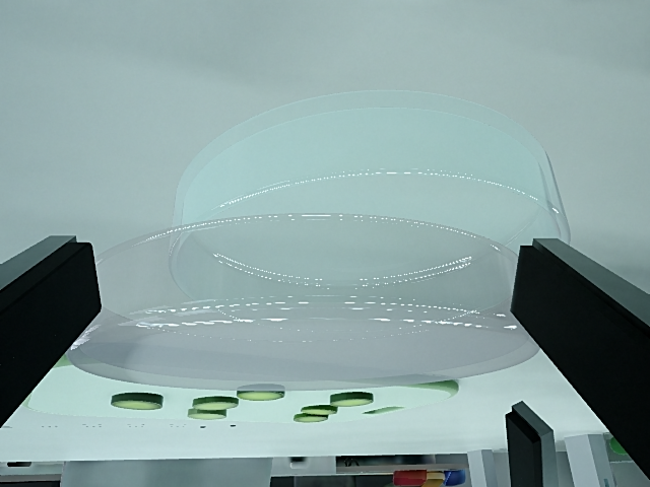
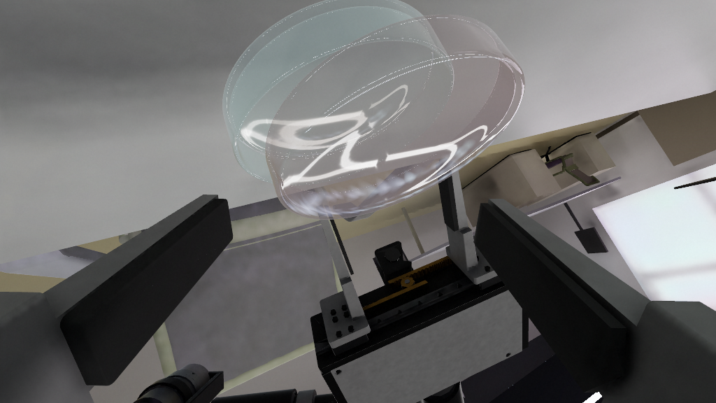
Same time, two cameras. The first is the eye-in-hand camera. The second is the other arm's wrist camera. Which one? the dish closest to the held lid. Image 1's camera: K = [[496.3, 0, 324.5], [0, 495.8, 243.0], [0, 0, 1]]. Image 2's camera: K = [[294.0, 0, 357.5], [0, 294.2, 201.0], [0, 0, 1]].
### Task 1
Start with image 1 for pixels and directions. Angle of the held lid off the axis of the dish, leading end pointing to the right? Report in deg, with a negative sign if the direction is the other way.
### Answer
1
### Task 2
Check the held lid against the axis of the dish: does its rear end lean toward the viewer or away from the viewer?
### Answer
away
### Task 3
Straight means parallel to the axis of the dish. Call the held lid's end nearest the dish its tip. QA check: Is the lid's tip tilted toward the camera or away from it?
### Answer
The tip is tilted 4° toward the camera.
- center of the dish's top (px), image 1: [365, 279]
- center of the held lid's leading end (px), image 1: [307, 301]
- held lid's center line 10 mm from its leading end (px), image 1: [307, 340]
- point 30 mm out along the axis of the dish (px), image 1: [374, 399]
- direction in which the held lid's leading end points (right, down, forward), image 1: [-0.03, -0.93, 0.37]
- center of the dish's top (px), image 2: [350, 133]
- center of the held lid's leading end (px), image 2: [386, 131]
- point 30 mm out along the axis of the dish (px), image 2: [375, 193]
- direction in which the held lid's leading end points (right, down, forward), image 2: [-0.36, -0.87, 0.35]
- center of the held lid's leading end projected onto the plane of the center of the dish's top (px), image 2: [381, 122]
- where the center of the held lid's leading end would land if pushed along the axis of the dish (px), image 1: [306, 281]
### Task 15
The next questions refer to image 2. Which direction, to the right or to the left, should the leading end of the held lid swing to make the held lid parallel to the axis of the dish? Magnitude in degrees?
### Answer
right, 1 degree
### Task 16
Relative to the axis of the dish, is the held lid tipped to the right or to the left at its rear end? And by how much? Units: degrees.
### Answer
right, 1 degree
